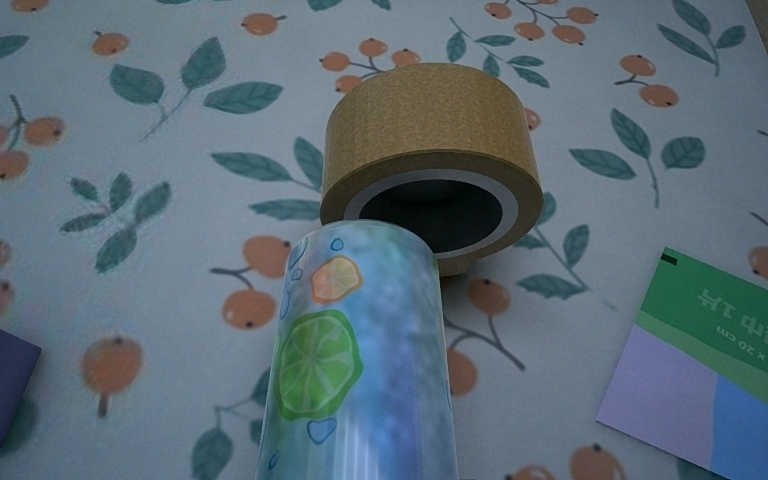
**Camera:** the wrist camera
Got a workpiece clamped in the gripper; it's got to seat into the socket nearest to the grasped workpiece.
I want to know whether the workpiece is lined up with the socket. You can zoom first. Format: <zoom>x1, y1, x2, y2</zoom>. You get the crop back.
<zoom>80, 50, 510, 480</zoom>
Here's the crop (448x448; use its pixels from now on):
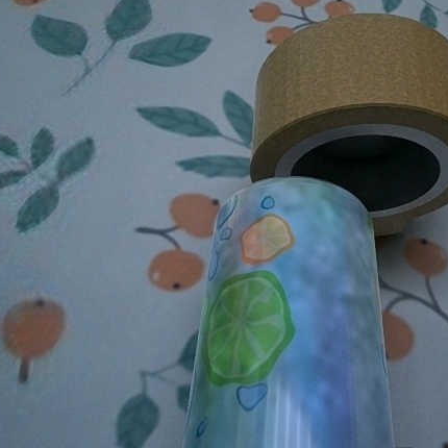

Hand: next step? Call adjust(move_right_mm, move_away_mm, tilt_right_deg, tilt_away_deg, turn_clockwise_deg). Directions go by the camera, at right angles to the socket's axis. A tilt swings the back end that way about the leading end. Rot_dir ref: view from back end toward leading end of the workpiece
adjust(26.4, 2.7, 0, 8, 0)

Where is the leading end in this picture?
[294, 217]

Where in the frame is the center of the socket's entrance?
[364, 179]

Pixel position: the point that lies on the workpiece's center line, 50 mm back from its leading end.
[291, 356]

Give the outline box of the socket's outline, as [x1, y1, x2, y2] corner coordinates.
[290, 134, 440, 212]

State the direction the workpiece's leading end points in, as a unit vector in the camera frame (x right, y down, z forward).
[-0.01, -0.80, 0.60]

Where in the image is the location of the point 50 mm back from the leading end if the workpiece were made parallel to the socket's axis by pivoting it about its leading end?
[292, 361]

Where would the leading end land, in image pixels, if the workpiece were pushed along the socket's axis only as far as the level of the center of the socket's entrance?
[295, 177]

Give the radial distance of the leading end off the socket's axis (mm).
26.5 mm
